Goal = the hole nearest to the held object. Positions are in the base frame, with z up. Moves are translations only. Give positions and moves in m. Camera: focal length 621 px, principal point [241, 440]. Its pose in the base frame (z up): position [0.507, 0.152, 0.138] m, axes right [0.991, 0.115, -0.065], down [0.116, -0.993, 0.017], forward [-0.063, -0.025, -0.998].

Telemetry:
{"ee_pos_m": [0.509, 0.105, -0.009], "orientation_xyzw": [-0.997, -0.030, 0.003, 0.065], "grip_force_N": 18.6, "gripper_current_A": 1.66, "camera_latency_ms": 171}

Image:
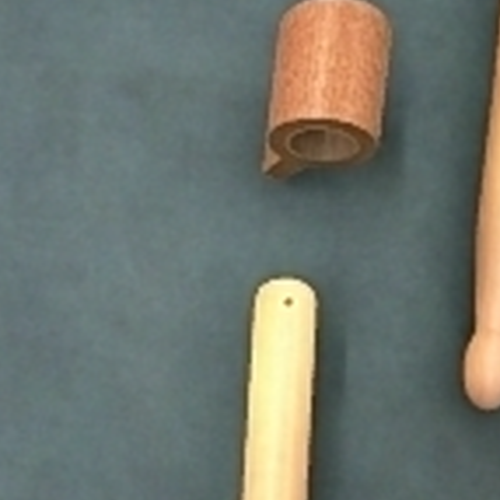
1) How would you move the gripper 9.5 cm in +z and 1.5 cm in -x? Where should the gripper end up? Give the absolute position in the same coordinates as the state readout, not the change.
[0.494, 0.105, 0.086]
